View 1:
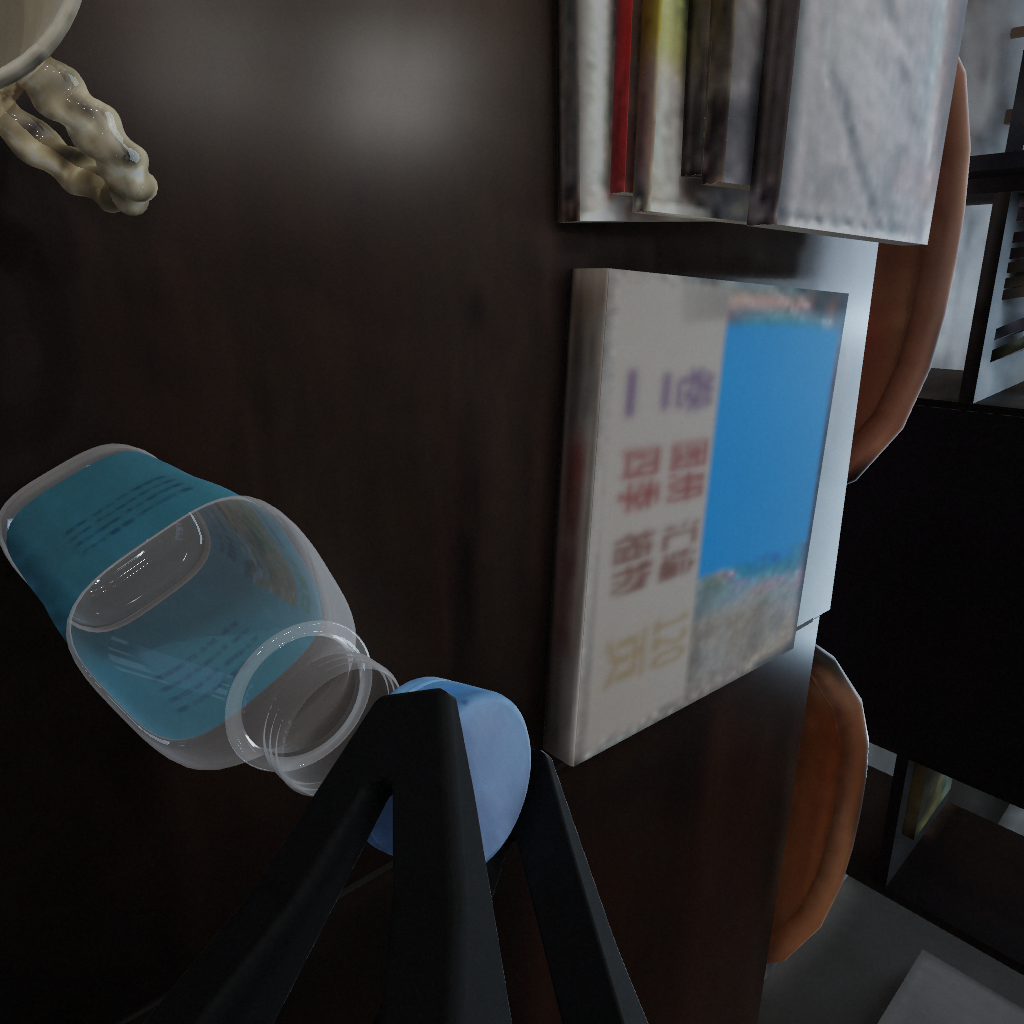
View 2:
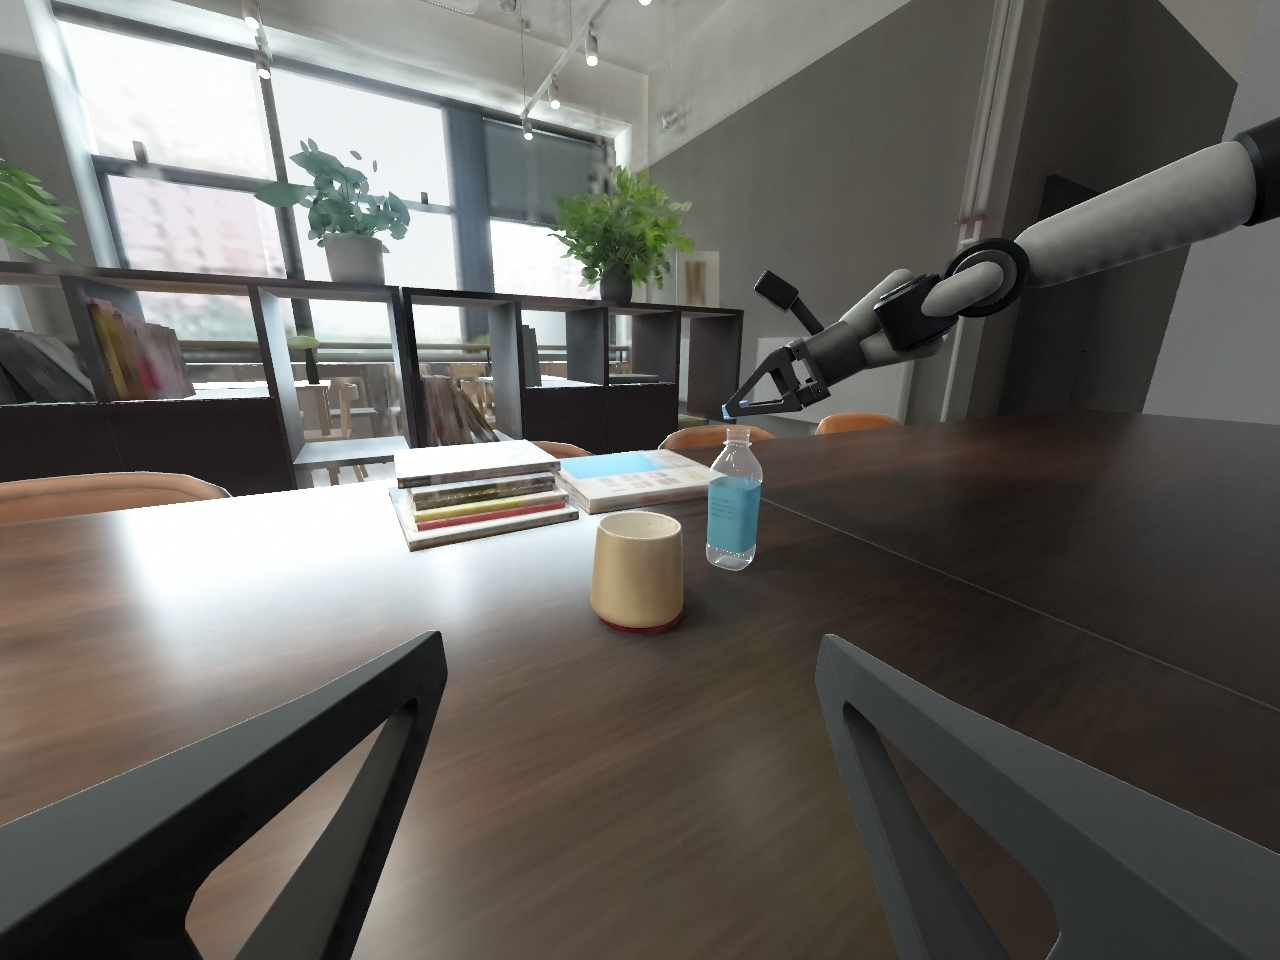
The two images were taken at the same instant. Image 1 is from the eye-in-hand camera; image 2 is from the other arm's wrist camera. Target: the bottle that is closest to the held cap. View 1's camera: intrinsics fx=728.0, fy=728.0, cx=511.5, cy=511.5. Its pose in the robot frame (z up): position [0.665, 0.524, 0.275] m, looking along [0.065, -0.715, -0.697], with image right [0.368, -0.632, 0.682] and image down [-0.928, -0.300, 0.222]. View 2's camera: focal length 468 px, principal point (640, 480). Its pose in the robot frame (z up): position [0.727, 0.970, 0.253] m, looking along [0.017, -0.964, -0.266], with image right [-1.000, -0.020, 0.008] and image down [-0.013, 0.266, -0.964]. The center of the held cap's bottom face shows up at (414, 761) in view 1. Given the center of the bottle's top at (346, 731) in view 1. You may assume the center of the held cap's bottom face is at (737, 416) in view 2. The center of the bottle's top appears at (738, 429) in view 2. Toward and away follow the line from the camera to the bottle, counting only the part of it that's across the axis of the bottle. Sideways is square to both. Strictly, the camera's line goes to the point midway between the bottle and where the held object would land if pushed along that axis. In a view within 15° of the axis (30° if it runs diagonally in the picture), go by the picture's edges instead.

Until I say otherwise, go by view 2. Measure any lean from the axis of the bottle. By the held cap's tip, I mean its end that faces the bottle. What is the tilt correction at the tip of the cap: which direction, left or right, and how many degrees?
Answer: Left, 13°
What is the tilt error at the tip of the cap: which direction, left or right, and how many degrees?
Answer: Right, 13°
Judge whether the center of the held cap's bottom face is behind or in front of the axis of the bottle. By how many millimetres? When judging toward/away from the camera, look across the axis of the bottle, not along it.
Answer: Behind, 5.8 mm
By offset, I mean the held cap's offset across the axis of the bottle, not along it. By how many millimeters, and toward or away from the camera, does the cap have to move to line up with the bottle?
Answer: 5.8 mm toward the camera.
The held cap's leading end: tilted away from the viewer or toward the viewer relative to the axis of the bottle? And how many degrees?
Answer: Toward, 1 degree
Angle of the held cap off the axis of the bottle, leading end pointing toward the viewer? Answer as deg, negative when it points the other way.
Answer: 1
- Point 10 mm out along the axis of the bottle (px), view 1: (375, 755)
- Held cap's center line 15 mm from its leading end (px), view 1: (477, 783)
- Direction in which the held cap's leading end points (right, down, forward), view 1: [-0.78, -0.03, 0.62]
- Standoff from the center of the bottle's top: 13.8 mm
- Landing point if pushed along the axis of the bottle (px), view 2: (736, 428)
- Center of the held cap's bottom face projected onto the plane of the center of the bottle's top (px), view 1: (372, 728)
